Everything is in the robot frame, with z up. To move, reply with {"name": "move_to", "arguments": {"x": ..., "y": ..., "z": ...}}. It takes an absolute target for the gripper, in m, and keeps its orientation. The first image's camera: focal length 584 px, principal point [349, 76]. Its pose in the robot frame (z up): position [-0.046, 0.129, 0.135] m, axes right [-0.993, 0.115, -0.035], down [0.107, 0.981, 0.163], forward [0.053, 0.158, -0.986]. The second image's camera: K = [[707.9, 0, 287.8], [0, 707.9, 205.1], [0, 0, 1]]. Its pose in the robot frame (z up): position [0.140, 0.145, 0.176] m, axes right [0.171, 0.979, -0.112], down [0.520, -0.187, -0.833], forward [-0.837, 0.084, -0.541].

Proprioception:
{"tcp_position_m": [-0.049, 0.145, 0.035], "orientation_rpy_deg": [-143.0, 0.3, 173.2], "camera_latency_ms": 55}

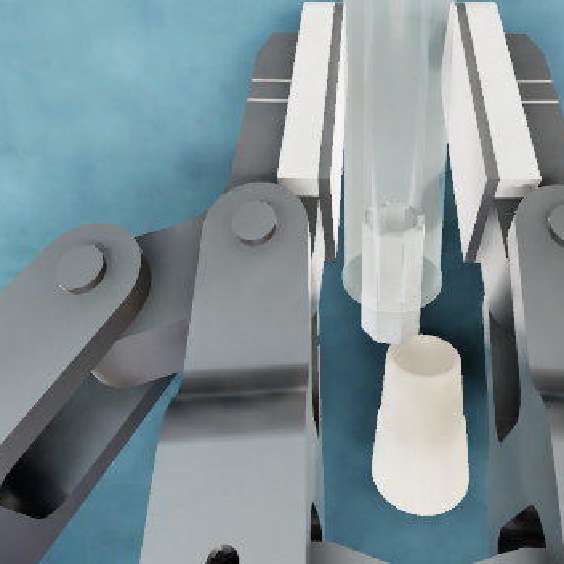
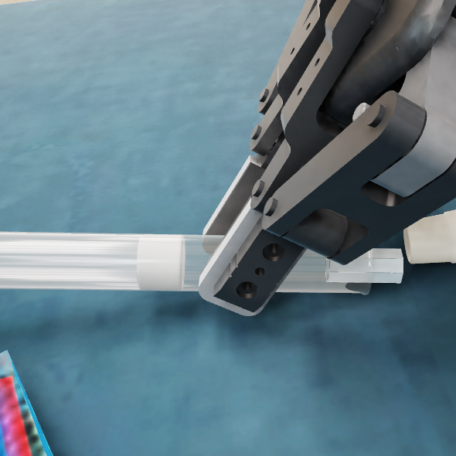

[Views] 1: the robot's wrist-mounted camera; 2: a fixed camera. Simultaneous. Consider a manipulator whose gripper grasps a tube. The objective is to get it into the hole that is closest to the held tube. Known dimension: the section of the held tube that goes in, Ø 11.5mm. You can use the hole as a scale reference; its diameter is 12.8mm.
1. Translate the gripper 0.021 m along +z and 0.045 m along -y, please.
{"name": "move_to", "arguments": {"x": -0.049, "y": 0.100, "z": 0.056}}
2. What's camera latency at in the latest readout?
55 ms
